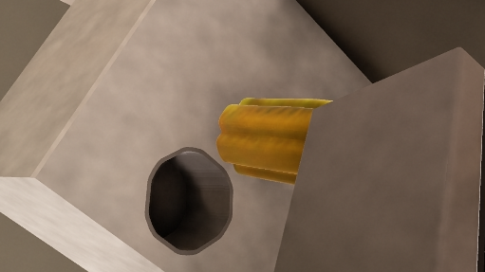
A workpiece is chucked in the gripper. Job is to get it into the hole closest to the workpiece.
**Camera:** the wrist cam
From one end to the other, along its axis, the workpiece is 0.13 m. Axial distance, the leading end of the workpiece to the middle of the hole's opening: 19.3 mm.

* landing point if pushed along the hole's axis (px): (176, 137)
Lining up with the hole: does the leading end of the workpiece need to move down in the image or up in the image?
down
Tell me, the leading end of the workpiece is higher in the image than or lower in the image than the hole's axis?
higher
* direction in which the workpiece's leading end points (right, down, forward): [-0.61, -0.04, 0.79]
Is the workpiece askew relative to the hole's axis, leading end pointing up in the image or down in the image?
up
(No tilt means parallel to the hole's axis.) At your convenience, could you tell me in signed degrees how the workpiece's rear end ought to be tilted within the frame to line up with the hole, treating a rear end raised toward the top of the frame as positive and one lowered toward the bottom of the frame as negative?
+4.8°
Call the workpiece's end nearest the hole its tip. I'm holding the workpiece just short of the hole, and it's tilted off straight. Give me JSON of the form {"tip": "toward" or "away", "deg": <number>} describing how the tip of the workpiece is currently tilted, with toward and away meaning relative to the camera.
{"tip": "away", "deg": 4.5}
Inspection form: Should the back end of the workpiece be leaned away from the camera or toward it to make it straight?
The back end should be leaned 4.5° away from the camera.
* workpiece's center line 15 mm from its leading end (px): (298, 140)
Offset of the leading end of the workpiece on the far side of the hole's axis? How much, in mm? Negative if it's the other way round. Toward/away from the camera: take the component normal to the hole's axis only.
-3
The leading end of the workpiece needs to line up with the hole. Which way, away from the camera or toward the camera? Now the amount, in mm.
away, 3 mm
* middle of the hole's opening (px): (191, 199)
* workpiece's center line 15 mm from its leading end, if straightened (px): (305, 132)
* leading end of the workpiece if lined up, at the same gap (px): (258, 203)
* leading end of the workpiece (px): (243, 134)
